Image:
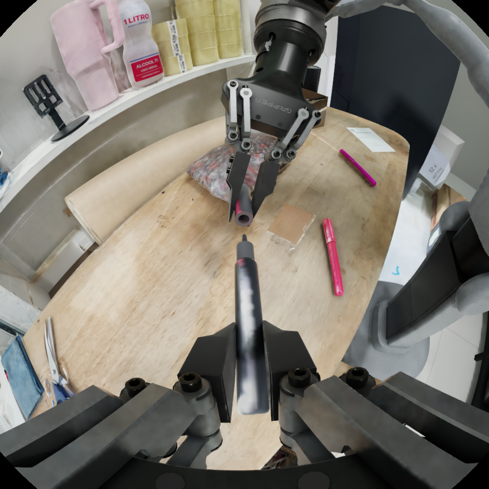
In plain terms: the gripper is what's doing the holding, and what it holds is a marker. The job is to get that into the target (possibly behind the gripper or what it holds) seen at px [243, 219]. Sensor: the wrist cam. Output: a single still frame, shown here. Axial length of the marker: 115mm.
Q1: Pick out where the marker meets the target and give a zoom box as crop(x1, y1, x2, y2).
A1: crop(180, 190, 280, 290)
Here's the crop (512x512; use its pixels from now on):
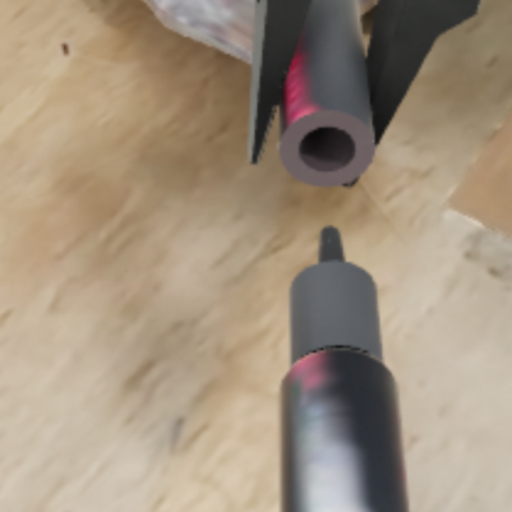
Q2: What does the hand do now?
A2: Shift the marker 4.5 mm to the far side. Then push it straight in.
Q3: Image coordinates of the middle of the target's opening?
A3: (327, 149)
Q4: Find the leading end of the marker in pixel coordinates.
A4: (329, 232)
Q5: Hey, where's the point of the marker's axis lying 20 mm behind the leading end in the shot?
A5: (335, 335)
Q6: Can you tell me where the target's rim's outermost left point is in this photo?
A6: (298, 151)
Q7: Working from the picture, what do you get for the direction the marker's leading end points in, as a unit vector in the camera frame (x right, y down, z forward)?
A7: [-0.03, -0.68, 0.73]
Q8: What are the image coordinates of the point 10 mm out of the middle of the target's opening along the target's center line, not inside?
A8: (329, 189)
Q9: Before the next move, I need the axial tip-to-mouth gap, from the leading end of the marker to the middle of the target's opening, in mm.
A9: 25.1
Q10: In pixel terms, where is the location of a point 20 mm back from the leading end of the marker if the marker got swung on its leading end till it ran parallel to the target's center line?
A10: (335, 336)
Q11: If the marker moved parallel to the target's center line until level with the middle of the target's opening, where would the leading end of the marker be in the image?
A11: (324, 126)
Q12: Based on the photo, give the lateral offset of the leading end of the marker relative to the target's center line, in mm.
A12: 4.5
